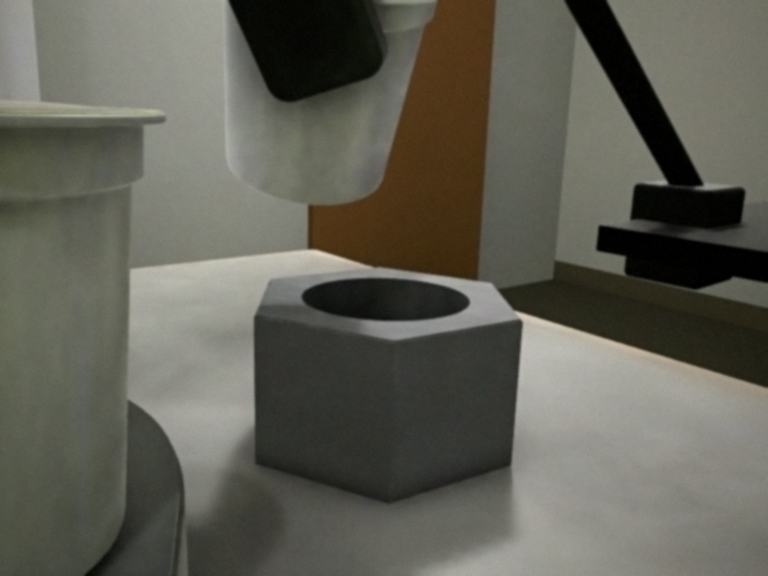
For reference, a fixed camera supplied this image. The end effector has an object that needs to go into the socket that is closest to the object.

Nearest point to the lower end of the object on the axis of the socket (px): (390, 171)
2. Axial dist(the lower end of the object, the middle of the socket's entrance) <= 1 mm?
No
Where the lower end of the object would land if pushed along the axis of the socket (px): (304, 290)
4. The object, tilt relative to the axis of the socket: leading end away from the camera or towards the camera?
Away
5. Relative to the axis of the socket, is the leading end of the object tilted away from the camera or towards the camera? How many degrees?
22° away
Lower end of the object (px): (305, 167)
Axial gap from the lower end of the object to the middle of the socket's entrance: 29.3 mm
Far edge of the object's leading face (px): (313, 135)
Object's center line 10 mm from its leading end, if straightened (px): (305, 123)
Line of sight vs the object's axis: 63°
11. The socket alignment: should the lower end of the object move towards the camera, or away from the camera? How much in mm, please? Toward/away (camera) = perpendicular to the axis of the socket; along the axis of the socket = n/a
5.1 mm towards
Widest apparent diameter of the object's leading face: 158 px
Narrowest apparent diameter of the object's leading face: 72 px
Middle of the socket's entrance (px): (385, 297)
